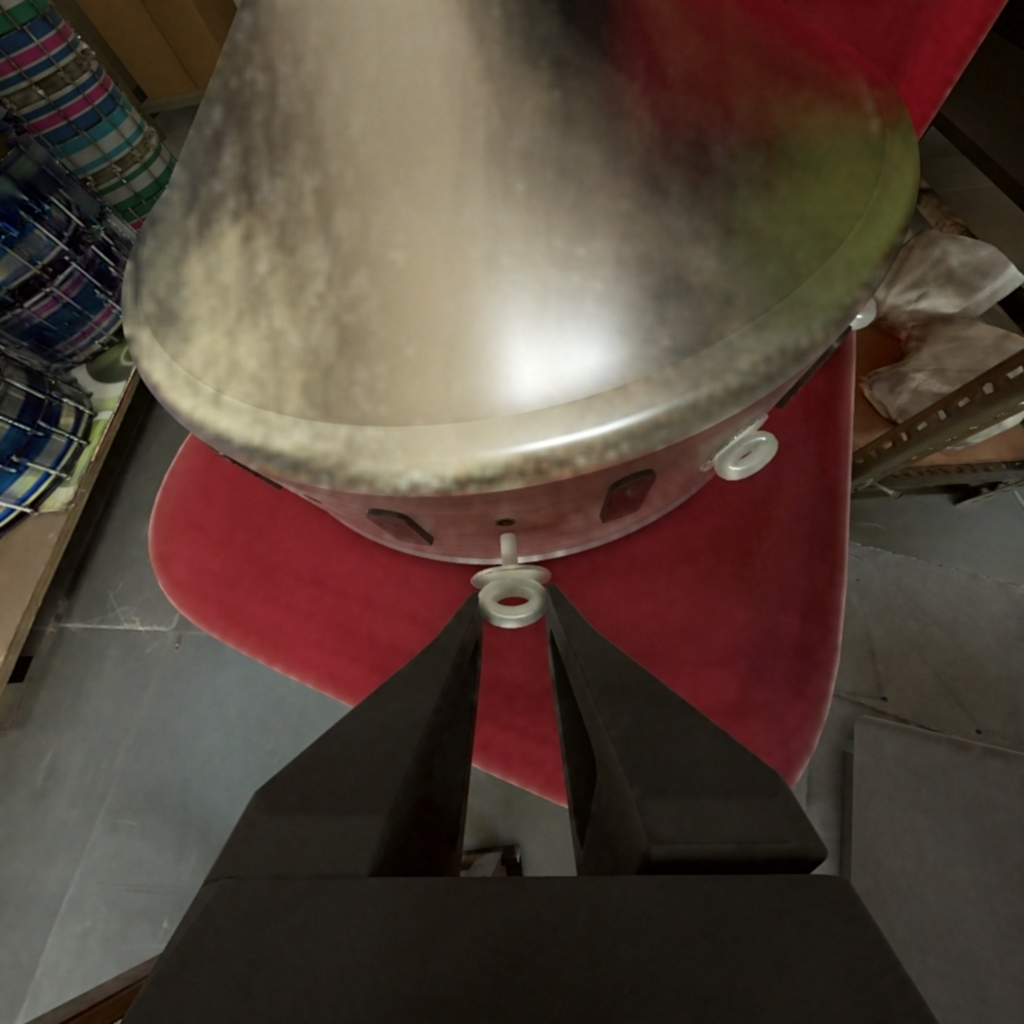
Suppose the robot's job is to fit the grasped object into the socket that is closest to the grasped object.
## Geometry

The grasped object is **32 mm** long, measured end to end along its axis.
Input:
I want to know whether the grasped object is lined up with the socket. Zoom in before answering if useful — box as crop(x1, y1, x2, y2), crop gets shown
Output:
crop(420, 490, 560, 630)
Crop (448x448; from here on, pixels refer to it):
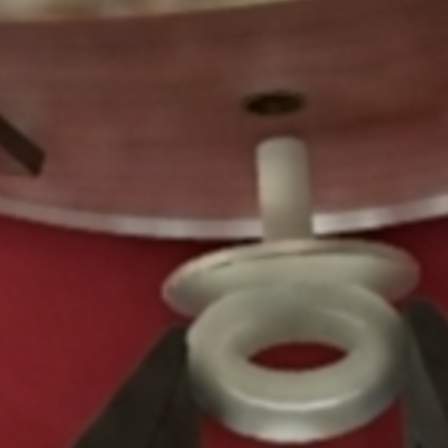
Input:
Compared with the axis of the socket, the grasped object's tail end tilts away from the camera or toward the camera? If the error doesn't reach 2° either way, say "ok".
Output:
toward
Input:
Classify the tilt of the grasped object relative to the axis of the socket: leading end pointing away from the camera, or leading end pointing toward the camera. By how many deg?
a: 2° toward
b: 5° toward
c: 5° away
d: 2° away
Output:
c
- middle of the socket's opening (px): [274, 106]
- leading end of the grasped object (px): [281, 148]
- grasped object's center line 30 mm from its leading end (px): [303, 423]
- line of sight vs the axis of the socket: 70°
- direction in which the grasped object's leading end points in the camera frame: [-0.08, -0.89, 0.45]
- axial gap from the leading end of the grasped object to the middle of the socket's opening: 5 mm
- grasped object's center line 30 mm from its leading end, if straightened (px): [300, 425]
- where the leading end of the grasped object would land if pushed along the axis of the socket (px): [278, 106]
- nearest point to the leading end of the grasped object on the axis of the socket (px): [277, 147]
